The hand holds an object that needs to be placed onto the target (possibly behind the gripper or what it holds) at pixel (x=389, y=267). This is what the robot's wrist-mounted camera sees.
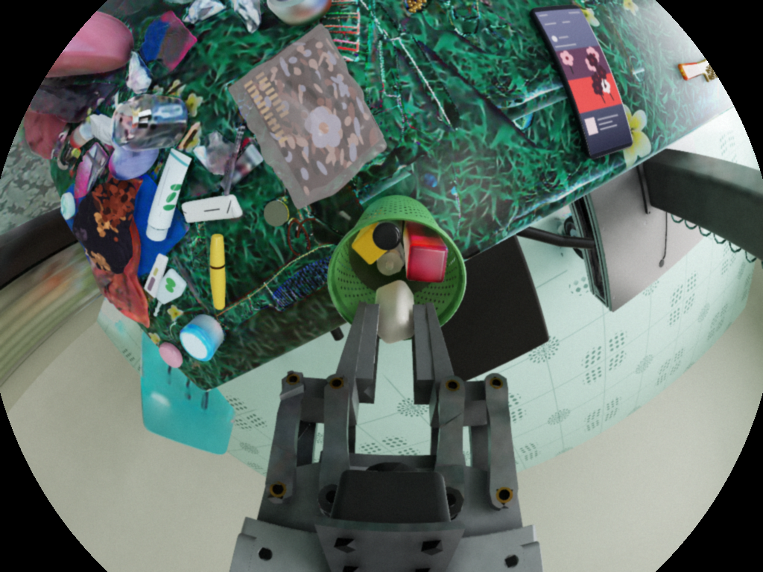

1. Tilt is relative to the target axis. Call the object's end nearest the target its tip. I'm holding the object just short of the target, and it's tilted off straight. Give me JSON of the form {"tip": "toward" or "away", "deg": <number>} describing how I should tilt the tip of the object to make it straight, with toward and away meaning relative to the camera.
{"tip": "away", "deg": 13}
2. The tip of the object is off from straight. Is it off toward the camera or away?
toward
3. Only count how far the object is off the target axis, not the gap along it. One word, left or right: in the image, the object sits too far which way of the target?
right
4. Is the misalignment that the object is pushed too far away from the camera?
Yes
